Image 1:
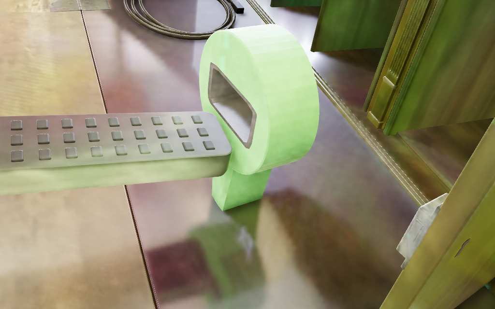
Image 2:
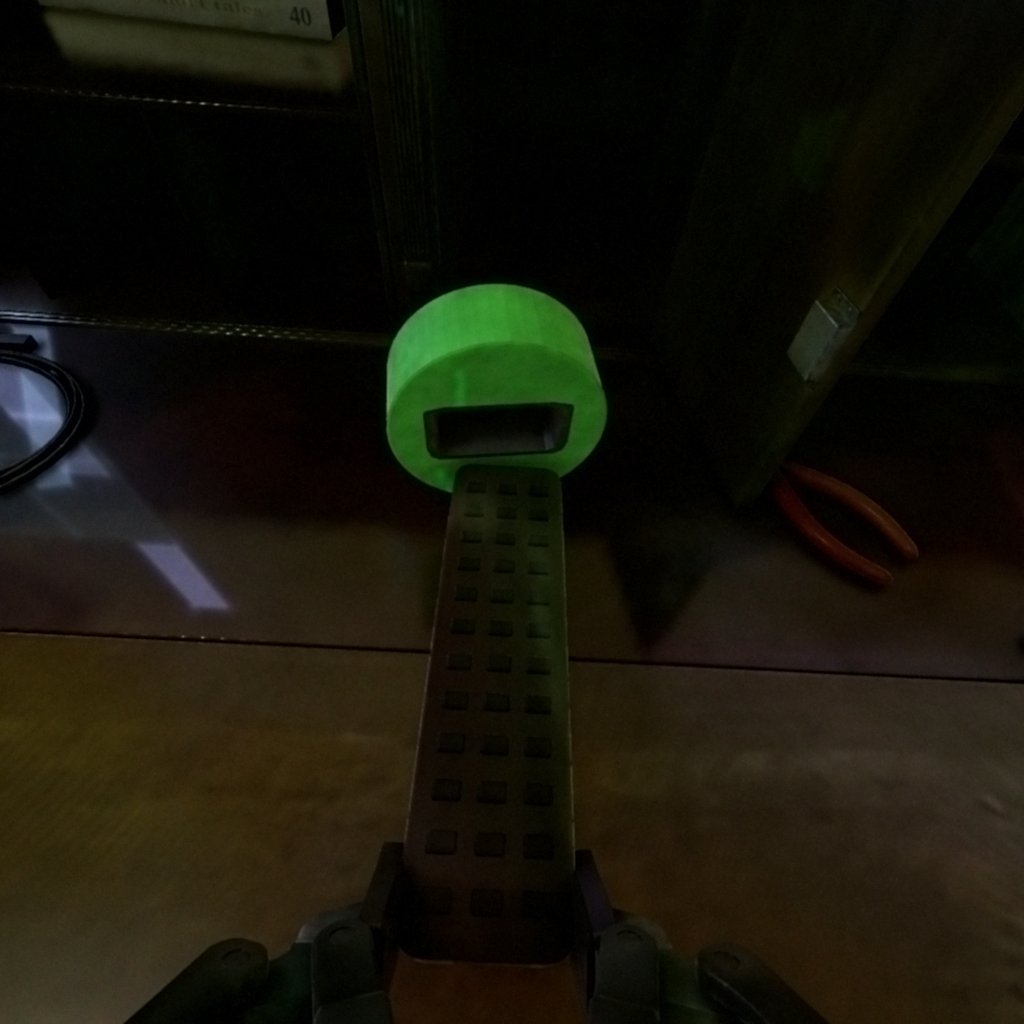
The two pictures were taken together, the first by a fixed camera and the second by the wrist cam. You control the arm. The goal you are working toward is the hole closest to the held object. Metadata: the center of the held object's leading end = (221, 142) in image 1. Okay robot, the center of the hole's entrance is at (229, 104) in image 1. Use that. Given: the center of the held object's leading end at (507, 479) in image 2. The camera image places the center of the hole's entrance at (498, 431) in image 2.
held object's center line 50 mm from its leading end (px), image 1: (144, 146)
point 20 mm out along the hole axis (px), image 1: (200, 110)
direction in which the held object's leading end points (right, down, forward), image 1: [0.91, -0.06, 0.41]
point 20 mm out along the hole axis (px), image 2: (503, 469)
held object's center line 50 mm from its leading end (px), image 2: (502, 571)
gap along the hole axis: 4.7 mm
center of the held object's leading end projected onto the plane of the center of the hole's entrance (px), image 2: (506, 471)
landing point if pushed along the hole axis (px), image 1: (228, 140)
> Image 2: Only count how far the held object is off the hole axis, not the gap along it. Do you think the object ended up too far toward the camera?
No
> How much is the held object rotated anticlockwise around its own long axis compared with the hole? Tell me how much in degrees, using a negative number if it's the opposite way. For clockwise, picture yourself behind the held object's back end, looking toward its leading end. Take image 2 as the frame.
-1
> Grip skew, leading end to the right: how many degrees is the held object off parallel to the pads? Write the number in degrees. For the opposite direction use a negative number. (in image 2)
+2
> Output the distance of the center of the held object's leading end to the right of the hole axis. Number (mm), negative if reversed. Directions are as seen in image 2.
+0.9
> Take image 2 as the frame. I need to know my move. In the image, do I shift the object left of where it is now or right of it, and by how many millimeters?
Left of it, 0.9 mm
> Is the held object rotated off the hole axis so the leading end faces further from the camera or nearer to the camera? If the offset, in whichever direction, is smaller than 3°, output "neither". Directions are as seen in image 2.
further
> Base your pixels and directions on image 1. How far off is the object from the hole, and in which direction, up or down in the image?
22.3 mm down
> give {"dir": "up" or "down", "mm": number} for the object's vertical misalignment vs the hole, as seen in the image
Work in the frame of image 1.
{"dir": "down", "mm": 22.3}
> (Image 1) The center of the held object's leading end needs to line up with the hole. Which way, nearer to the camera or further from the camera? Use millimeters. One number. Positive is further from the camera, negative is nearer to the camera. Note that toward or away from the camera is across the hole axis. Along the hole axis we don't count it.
-14.1
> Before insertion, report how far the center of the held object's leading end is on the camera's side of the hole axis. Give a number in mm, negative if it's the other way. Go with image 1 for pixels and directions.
-14.1
